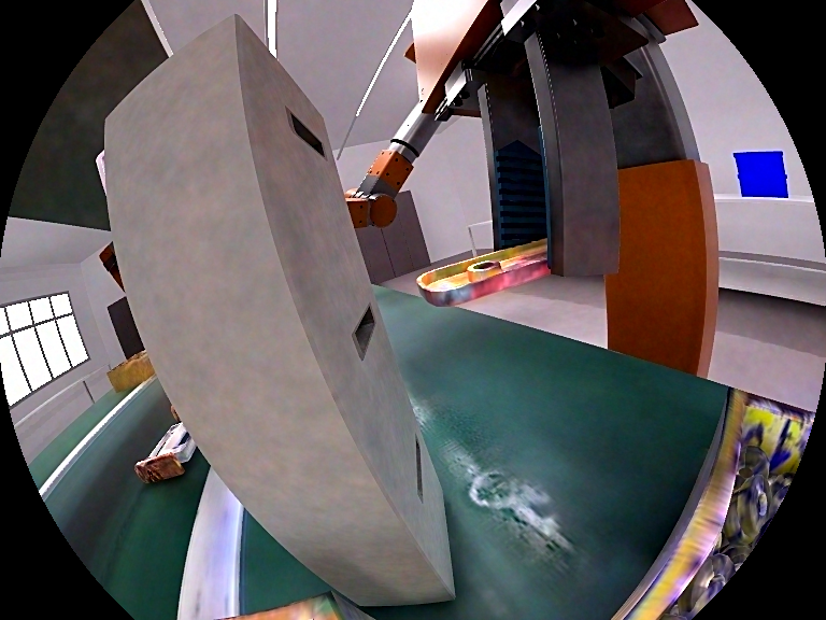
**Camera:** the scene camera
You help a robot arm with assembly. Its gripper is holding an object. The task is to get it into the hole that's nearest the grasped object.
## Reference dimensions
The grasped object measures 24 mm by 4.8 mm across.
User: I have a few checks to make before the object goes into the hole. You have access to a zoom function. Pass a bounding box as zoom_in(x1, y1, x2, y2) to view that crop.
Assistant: zoom_in(280, 140, 630, 490)
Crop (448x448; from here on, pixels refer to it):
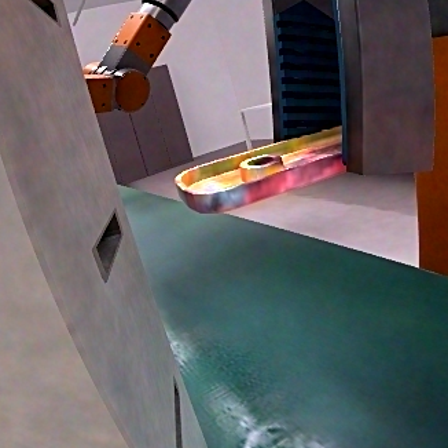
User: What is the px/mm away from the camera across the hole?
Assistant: 1.1
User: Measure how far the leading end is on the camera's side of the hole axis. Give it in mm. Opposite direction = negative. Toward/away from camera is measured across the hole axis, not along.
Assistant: -6
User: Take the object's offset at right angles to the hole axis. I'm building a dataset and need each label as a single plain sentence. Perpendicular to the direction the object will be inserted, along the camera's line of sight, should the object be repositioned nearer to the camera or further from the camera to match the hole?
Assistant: It should be repositioned nearer to the camera.
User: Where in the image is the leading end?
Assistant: (182, 196)
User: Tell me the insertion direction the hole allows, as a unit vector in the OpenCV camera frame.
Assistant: [-0.96, 0.27, 0.06]
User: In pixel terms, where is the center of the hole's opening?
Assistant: (111, 239)
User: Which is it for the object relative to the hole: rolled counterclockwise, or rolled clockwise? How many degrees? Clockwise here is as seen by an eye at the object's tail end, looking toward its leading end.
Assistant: counterclockwise, 6°
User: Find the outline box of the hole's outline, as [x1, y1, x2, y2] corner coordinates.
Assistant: [96, 212, 121, 276]
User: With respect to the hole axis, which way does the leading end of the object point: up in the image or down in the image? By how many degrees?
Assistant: down, 2°
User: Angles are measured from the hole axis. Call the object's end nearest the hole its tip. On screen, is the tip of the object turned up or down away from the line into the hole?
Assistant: down
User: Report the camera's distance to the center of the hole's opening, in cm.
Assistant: 7.7 cm
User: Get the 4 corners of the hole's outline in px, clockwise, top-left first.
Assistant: (114, 212), (121, 234), (106, 276), (96, 247)
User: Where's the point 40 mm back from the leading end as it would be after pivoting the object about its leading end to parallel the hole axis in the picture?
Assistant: (345, 152)
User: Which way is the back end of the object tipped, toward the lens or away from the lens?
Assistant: Away from the lens
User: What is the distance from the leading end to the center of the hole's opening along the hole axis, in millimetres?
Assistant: 17 mm
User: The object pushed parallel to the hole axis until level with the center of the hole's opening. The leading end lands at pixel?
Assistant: (111, 216)
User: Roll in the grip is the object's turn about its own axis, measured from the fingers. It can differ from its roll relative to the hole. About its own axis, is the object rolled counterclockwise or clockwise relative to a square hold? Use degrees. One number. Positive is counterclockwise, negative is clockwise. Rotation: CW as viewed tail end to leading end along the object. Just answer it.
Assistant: 5
